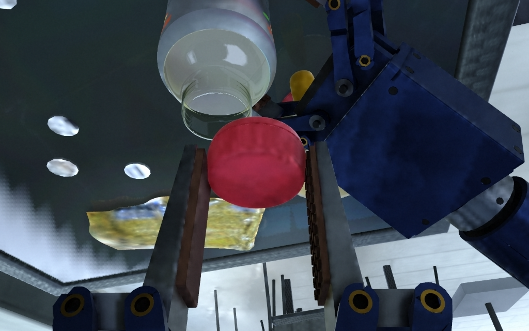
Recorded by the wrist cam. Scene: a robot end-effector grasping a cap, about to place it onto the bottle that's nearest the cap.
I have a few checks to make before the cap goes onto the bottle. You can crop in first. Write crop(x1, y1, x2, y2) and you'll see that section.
crop(140, 0, 390, 250)
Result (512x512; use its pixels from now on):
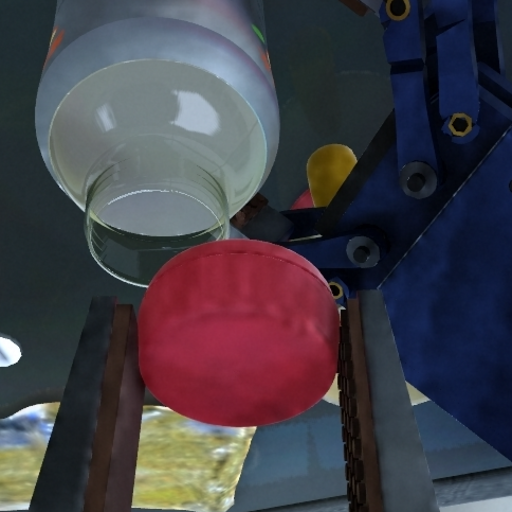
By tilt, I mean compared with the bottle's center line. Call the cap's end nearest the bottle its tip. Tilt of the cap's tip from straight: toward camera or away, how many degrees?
Away, 2°
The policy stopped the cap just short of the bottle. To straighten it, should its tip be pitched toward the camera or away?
Its tip should be pitched toward the camera.
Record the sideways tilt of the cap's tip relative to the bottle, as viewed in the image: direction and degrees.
Right, 4°
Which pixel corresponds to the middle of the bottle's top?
[157, 241]
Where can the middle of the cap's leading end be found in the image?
[239, 304]
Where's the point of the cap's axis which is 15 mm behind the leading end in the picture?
[238, 362]
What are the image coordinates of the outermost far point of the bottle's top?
[161, 288]
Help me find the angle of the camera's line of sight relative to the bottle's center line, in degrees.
44°
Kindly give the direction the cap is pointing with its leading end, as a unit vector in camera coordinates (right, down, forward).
[0.00, -0.76, 0.65]
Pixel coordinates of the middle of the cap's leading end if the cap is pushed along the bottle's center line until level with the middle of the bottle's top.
[235, 240]
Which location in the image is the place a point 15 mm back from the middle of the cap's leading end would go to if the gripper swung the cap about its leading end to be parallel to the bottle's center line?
[243, 364]
